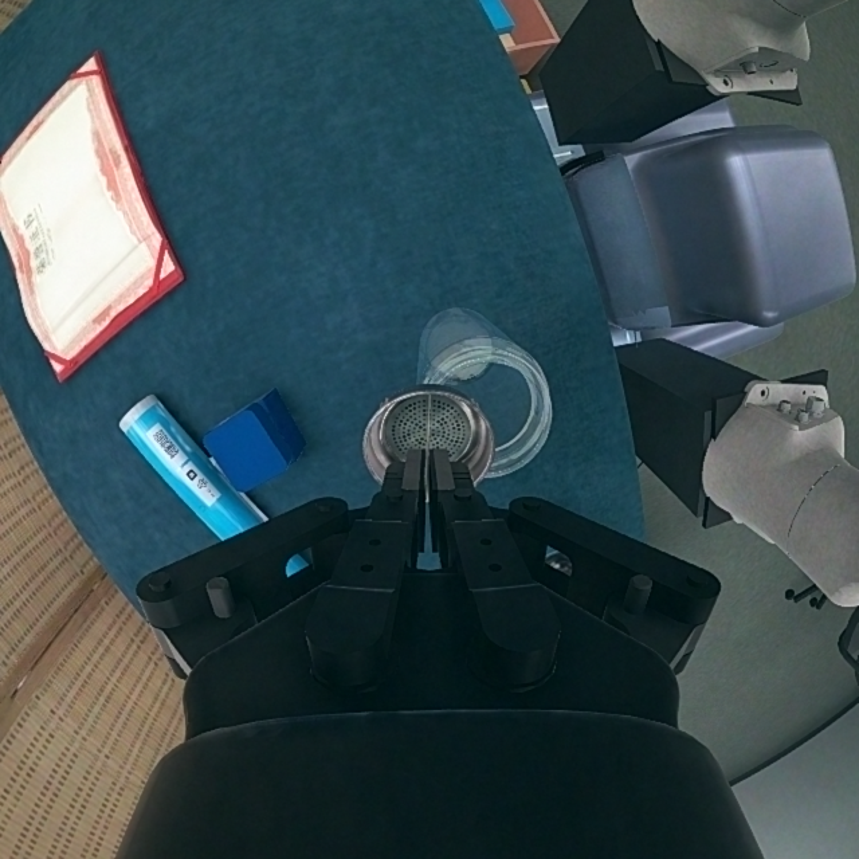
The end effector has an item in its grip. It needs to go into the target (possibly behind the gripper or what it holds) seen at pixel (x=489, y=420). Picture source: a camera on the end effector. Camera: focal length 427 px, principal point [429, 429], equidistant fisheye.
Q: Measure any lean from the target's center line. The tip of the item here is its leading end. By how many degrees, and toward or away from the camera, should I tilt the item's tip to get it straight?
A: 8.2 degrees, away from the camera.

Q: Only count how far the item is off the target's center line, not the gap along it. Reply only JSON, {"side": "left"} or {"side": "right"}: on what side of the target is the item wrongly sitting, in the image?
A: {"side": "left"}
